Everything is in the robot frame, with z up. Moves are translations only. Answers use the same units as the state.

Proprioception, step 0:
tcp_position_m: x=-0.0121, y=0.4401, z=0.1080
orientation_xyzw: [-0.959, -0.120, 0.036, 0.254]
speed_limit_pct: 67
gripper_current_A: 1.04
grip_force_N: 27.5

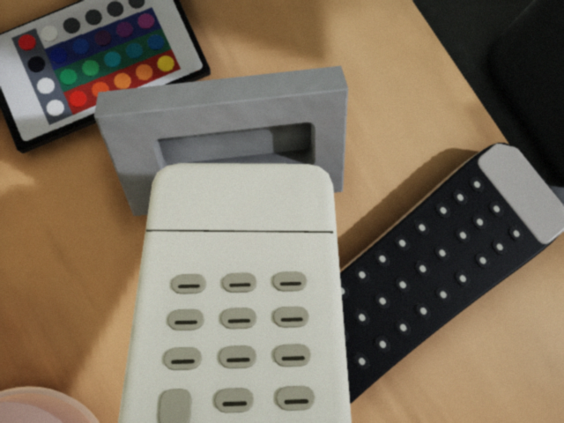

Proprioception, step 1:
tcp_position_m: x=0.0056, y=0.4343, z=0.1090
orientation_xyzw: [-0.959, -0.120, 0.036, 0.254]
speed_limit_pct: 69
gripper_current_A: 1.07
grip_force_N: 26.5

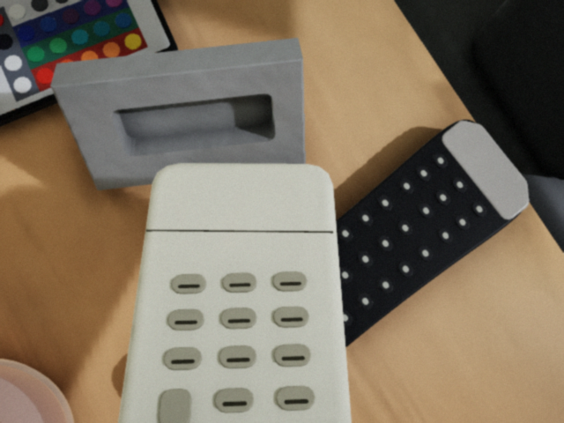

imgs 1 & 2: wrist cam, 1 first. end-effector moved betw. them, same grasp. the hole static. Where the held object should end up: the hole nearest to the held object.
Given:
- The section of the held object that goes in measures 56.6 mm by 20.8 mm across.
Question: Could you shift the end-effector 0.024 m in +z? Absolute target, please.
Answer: x=0.0056, y=0.4343, z=0.1330
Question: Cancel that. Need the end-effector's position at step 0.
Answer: x=-0.0121, y=0.4401, z=0.1080
